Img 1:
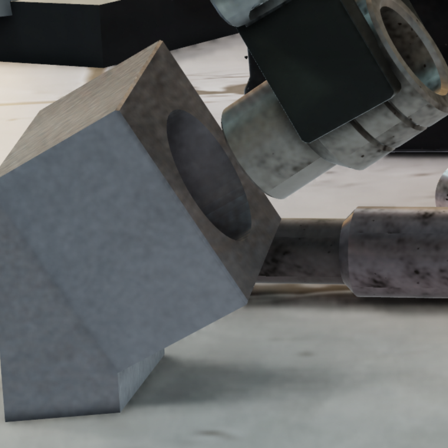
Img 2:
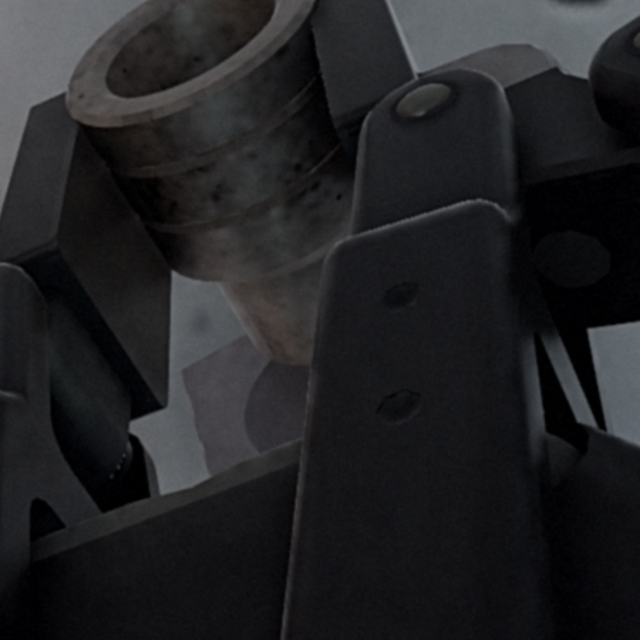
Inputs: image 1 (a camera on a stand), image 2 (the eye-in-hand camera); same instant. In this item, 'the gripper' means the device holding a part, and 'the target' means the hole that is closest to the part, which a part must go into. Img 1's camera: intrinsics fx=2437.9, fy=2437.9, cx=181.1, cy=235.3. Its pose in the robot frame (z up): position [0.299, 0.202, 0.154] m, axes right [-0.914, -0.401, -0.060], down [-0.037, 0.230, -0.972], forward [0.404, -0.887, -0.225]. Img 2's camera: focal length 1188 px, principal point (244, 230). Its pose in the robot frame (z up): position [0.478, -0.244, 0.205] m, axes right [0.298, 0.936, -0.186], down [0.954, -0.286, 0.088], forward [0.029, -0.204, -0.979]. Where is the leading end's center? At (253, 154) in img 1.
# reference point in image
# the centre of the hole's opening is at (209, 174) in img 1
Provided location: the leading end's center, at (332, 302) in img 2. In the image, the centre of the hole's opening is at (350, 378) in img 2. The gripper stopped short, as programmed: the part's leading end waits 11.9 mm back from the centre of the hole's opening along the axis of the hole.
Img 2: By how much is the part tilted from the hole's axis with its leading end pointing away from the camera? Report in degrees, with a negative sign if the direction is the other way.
5
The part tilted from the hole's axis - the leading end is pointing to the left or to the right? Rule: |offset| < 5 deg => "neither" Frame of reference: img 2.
neither
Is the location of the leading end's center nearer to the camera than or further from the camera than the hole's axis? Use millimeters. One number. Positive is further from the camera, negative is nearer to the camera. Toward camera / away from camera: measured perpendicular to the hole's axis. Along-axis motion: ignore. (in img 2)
0.1
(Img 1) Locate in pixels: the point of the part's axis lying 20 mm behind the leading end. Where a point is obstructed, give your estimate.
(327, 104)
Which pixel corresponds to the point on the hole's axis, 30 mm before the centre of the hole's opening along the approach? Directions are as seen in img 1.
(326, 109)
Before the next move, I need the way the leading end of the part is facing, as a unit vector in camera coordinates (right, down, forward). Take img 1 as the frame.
[-0.77, 0.51, 0.39]
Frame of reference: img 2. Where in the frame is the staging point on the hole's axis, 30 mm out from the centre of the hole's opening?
(251, 204)
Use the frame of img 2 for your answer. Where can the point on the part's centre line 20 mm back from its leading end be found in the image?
(268, 186)
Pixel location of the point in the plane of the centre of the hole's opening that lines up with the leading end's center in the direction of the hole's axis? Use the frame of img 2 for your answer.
(368, 367)
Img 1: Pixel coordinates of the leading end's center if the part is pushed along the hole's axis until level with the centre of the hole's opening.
(207, 180)
